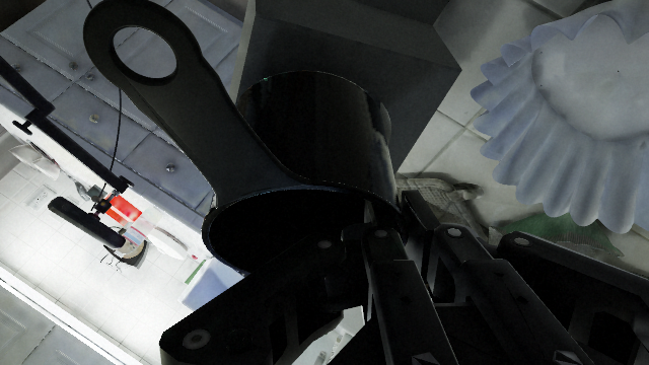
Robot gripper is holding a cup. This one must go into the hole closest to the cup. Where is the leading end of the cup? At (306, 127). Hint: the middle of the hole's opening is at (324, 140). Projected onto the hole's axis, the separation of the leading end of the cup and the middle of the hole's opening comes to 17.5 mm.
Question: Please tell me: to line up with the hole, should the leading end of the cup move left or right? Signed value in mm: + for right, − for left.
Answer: +8
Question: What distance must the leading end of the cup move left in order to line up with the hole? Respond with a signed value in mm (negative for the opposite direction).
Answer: -8
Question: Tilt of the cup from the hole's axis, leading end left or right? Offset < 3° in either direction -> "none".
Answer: Right
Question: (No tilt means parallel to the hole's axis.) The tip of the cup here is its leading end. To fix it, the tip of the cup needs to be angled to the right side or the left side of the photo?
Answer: It needs to be angled to the left side.
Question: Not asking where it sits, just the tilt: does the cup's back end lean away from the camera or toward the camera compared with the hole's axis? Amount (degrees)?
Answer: 6° away
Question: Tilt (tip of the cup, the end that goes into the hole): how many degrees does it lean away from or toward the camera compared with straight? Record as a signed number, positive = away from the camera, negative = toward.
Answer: -6°
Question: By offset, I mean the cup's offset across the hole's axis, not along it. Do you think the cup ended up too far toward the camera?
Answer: Yes
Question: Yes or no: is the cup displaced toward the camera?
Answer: Yes
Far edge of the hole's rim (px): (331, 185)
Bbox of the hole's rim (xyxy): [255, 81, 391, 186]
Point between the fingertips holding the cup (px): (390, 211)
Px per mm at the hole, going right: 1.8
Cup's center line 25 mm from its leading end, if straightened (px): (312, 165)
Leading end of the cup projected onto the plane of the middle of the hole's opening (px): (303, 105)
